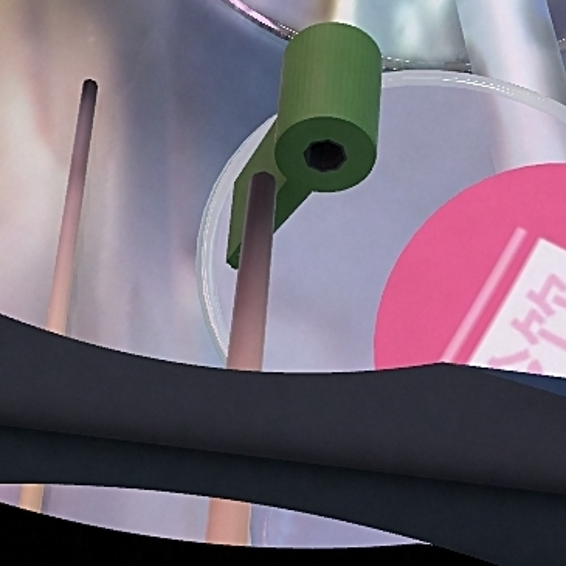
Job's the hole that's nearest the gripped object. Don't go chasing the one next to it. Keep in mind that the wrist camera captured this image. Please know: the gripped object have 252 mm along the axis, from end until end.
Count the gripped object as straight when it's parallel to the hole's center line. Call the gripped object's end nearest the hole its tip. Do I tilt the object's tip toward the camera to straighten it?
Yes.
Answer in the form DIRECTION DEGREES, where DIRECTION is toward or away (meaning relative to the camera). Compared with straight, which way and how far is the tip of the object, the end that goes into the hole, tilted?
away 19
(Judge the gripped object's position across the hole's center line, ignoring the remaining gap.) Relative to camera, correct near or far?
Near
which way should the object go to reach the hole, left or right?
right
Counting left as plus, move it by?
-10.0 mm
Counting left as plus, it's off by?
10.0 mm
